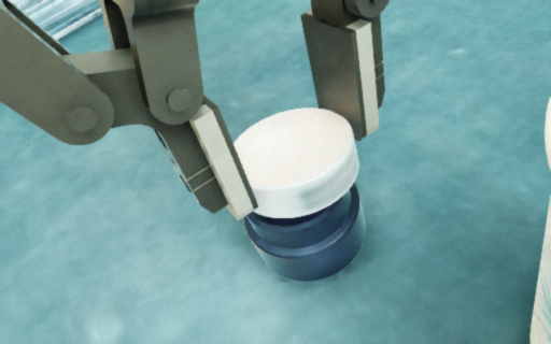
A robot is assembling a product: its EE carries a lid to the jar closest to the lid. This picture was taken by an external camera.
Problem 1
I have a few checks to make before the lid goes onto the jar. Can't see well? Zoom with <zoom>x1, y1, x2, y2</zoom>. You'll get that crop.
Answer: <zoom>210, 70, 410, 270</zoom>
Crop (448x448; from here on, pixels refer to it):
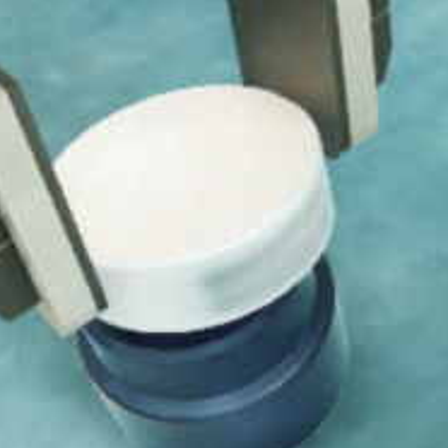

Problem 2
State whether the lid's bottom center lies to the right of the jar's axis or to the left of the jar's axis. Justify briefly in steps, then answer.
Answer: Bottom at (195, 230), jar at (182, 257)
Gap along the axis ≈ 3.5 mm
Pushed straight on, it lands at (201, 245)
Its miss has a component of 21.3 px right
Scale that way ≈ 6.77 px/mm
Offset = 21.3 / 6.77 = 3.1 mm
So: Right

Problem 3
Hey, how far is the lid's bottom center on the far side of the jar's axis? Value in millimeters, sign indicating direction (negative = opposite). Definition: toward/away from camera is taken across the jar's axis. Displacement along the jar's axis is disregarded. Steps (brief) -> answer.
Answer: Bottom at (195, 230), jar at (182, 257)
Gap along the axis ≈ 3.5 mm
Pushed straight on, it lands at (201, 245)
Its miss has a component of 4.1 px to the far side
Scale that way ≈ 5.12 px/mm
Offset = 4.1 / 5.12 = 0.8 mm
So: +0.8

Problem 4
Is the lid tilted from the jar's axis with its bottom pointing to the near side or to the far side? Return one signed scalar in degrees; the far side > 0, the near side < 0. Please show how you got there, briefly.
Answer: If it were straight, the lid would be seen about 42° from end-on
It's seen about 51° from end-on
Its tail end leans 51 - 42 = 9° to the far side, so its bottom points to the near side
So: -9
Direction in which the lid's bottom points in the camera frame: [0.27, 0.74, 0.61]
